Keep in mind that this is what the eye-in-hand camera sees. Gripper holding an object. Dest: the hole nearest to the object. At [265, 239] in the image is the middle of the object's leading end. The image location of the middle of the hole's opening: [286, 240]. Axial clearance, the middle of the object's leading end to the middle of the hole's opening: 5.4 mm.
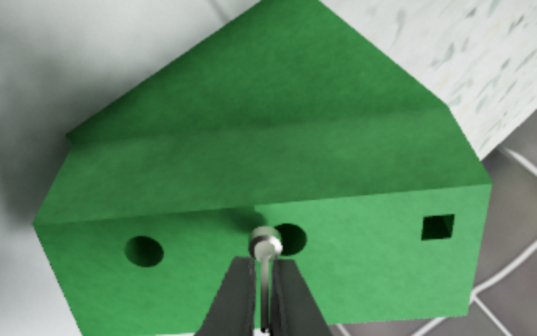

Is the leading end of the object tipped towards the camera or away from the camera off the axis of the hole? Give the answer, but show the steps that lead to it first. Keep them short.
If it were straight, the object would be seen about 38° from end-on
It's seen about 35° from end-on
Its back end leans 38 - 35 = 3° towards the camera, so its leading end points away from the camera
Final answer: away
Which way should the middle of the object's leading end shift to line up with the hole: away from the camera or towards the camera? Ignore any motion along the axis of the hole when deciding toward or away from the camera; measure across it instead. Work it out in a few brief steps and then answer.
Leading end at [265, 239], hole at [286, 240]
Gap along the axis ≈ 5.4 mm
Pushed straight in, it lands at [264, 227]
Its miss has a component of 13.8 px towards the camera
Scale that way ≈ 3.0 px/mm
Offset = 13.8 / 3.0 = 4.6 mm
Final answer: away
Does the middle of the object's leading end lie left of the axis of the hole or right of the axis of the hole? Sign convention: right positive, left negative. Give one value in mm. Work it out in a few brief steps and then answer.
Leading end at [265, 239], hole at [286, 240]
Gap along the axis ≈ 5.4 mm
Pushed straight in, it lands at [264, 227]
Its miss has a component of 21.0 px left
Scale that way ≈ 3.75 px/mm
Offset = 21.0 / 3.75 = 5.6 mm
Final answer: -5.6
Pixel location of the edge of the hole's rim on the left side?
[265, 240]
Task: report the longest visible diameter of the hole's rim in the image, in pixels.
41 px
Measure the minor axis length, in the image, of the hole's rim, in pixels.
32 px
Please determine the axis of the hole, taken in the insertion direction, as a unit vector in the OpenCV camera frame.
[0.04, -0.65, 0.76]
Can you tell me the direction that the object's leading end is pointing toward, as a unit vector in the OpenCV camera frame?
[0.05, -0.61, 0.79]
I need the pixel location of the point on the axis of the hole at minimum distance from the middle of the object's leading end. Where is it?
[287, 252]
